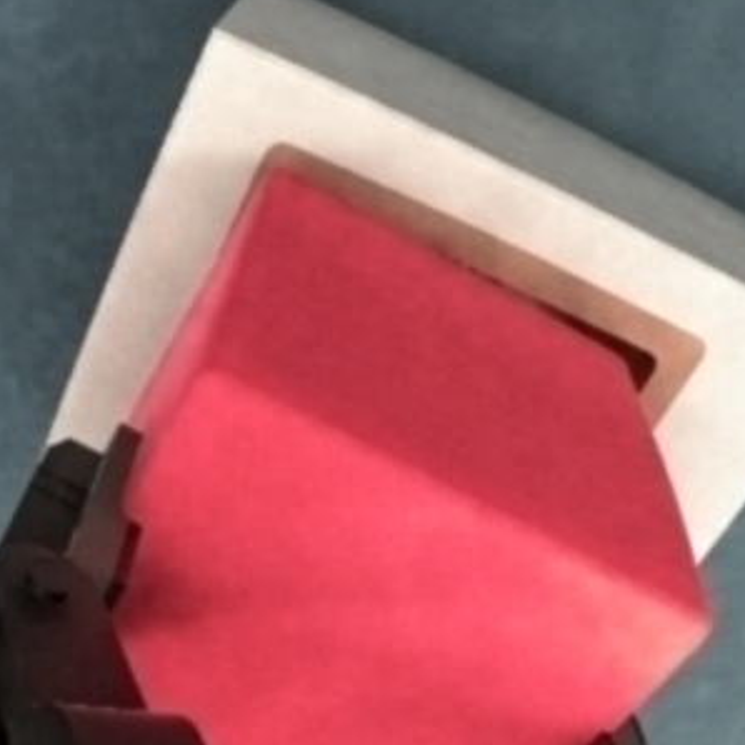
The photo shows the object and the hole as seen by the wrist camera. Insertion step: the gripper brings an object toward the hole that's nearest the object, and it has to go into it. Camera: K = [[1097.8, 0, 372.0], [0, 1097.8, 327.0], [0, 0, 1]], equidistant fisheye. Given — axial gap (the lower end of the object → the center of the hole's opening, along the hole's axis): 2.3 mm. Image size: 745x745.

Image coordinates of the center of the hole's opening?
(393, 436)

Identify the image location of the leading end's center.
(355, 415)

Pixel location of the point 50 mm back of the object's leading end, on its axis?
(339, 601)

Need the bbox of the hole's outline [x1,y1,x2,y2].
[145, 185, 663, 632]

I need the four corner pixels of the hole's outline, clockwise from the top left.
(294, 185), (663, 357), (472, 632), (145, 506)

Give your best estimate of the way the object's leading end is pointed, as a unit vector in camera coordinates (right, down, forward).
[0.03, -0.45, 0.89]

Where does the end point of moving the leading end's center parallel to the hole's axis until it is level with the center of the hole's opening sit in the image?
(355, 408)

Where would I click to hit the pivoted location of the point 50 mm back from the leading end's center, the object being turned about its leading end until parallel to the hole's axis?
(341, 598)

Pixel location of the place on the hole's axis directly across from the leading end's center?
(393, 443)

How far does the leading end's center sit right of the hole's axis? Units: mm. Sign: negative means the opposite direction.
-7.1

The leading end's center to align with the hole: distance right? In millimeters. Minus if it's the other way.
7.1

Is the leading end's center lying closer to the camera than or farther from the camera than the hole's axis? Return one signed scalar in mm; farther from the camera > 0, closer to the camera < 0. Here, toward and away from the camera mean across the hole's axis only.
-5.6

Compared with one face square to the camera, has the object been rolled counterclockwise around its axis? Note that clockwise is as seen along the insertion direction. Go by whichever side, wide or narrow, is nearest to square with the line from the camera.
No

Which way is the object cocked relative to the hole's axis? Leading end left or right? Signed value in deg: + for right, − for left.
0

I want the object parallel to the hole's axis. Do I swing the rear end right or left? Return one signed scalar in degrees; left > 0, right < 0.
0

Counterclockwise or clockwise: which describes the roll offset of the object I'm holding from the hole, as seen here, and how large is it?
Clockwise, 5°.
